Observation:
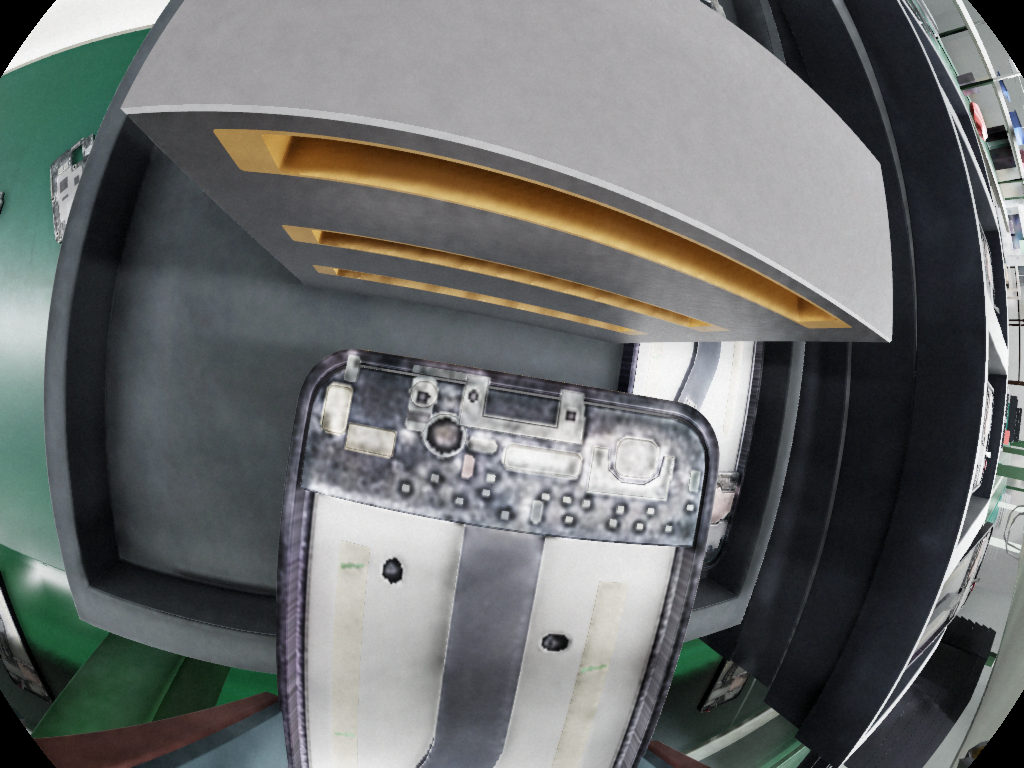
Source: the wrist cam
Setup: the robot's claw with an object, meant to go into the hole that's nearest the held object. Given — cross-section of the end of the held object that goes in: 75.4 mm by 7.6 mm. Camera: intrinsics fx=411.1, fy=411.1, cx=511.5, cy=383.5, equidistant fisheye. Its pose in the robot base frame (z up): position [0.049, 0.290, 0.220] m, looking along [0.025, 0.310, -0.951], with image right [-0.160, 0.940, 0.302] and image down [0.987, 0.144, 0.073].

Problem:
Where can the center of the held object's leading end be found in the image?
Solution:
(521,378)
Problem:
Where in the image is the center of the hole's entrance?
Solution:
(538,280)
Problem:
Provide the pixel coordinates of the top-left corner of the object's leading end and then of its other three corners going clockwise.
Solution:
(332,344), (704,405), (686,409), (346,353)
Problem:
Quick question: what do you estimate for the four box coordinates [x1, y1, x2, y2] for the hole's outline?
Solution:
[310, 228, 715, 327]
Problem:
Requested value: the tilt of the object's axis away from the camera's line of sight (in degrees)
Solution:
80°
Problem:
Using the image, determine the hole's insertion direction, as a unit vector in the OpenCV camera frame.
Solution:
[0.16, -0.99, -0.02]
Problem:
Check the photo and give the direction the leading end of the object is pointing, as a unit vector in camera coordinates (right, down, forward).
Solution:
[0.16, -0.98, 0.15]
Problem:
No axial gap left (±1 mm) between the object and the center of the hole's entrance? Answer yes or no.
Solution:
no
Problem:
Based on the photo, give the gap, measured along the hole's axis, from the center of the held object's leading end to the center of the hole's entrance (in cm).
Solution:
1.72 cm
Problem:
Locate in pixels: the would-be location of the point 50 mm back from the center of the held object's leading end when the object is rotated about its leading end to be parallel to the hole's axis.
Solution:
(479,627)
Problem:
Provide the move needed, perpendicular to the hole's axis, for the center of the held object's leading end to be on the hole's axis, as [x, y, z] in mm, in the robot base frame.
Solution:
[0.0, 0.1, 0.6]
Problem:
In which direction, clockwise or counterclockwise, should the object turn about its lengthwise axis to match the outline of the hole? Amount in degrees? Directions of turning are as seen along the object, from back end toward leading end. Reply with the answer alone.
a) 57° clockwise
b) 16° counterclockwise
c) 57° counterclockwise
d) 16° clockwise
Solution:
d
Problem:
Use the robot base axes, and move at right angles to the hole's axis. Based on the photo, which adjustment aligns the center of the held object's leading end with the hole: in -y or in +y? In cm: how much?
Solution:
+y, 0.01 cm
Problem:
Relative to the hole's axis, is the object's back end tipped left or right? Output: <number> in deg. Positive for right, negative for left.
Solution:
0
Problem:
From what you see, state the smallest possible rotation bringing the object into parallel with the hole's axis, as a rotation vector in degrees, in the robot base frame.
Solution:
[0, 10, 3]
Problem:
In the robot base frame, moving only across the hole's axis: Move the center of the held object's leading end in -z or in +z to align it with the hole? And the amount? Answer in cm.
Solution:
+z, 0.06 cm
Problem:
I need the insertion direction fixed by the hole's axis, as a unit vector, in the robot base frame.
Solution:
[-1.00, 0.00, 0.00]
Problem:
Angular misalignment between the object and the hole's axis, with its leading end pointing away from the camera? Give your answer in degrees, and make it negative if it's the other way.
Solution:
10
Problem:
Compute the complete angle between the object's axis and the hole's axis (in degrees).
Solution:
10°
